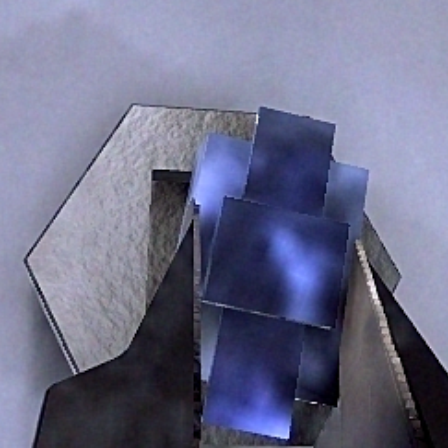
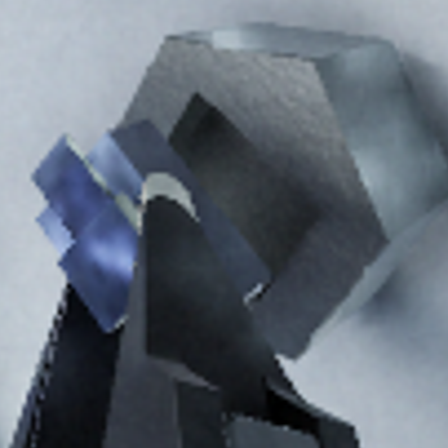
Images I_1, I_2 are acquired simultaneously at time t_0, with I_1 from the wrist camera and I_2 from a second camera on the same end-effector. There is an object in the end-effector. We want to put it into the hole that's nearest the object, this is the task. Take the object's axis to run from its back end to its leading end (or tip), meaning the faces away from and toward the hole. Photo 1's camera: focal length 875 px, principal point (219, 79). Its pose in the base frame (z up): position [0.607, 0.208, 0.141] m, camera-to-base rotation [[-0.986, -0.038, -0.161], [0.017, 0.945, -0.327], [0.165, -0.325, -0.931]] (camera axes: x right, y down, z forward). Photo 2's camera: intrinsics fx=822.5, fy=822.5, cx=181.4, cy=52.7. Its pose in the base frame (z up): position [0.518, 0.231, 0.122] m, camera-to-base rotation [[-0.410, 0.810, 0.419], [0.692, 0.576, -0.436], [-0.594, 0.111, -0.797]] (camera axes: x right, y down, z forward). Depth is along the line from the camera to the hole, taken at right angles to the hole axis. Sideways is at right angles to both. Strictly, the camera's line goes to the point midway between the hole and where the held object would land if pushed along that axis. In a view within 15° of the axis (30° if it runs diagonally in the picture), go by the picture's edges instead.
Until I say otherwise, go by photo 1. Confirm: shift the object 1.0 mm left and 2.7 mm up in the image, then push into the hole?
No. Roll the object 9° counterclockwise, as seen from its back end. Then make that move, and slide it straight in.
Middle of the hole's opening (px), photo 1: (219, 268)
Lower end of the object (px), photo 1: (253, 272)
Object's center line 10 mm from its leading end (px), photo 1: (273, 263)
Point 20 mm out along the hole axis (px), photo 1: (247, 246)
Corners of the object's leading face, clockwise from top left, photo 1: (197, 149), (345, 184), (313, 403), (151, 370)
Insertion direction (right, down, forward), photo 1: [-0.16, 0.32, 0.93]
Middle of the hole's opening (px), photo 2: (226, 194)
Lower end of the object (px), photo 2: (169, 236)
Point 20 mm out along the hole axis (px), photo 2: (144, 231)
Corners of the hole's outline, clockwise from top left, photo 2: (195, 90), (325, 209), (258, 301), (142, 182)
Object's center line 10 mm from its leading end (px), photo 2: (122, 260)
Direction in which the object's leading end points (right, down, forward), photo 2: [0.57, -0.12, 0.81]
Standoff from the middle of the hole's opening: 18.3 mm
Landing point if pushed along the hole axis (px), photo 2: (242, 201)
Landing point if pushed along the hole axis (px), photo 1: (226, 288)
